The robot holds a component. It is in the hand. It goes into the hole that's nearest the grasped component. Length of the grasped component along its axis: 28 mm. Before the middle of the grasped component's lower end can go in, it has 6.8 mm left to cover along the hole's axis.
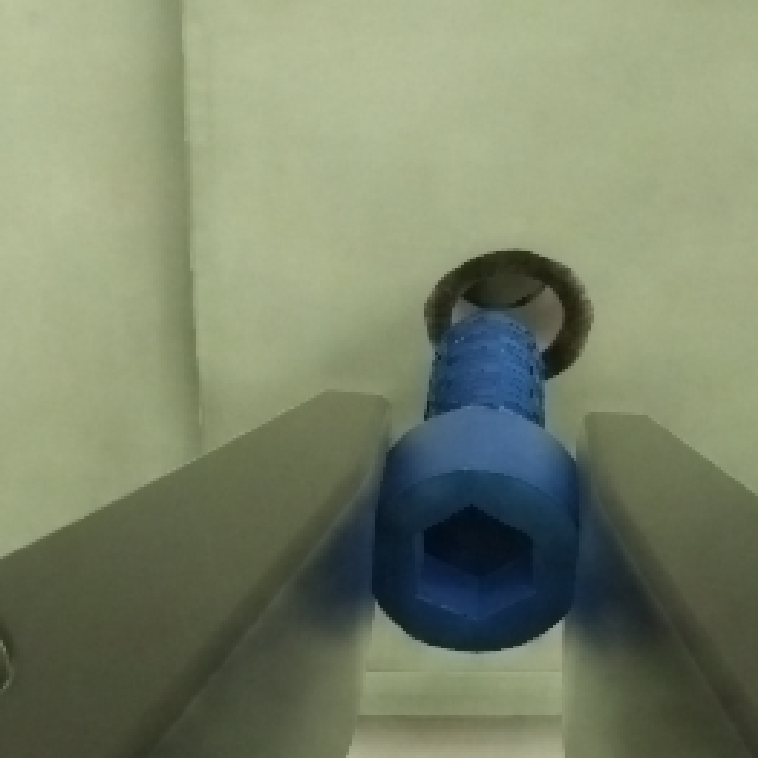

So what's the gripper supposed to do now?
Swing the component's rear end 4° right and 10° to the far side, pivoting on its leading end. Move the component 2 mm right and 1 mm to the far side. Then guide it straight in.
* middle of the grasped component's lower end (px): [488, 363]
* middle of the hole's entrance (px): [508, 322]
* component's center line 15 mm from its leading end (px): [481, 459]
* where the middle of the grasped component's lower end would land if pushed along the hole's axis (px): [483, 313]
